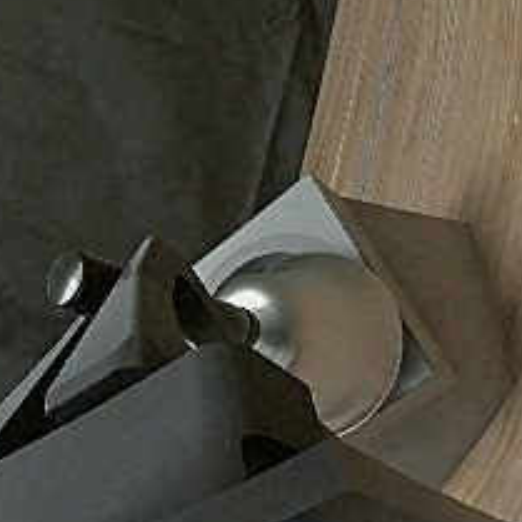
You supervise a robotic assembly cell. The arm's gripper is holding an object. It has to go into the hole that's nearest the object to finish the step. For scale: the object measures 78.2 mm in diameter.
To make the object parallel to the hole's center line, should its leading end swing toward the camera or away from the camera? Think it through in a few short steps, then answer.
If it were straight, the object would be seen about 31° from end-on
It's seen about 26° from end-on
Its tail end leans 31 - 26 = 5° toward the camera, so its leading end points away from the camera
Final answer: Toward
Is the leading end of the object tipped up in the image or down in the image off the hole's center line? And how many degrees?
Up, 2°
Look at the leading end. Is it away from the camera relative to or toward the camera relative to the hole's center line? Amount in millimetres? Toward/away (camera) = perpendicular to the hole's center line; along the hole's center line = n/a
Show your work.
Leading end at [307, 346], hole at [267, 338]
Gap along the axis ≈ 6.4 mm
Pushed straight in, it lands at [315, 348]
Its miss has a component of 49.1 px toward the camera
Scale that way ≈ 2.02 px/mm
Offset = 49.1 / 2.02 = 24.3 mm
Final answer: Toward, 24.3 mm
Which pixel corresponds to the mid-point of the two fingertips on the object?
[150, 268]
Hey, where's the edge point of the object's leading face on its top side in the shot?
[336, 253]
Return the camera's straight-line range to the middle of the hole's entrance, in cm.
24.8 cm
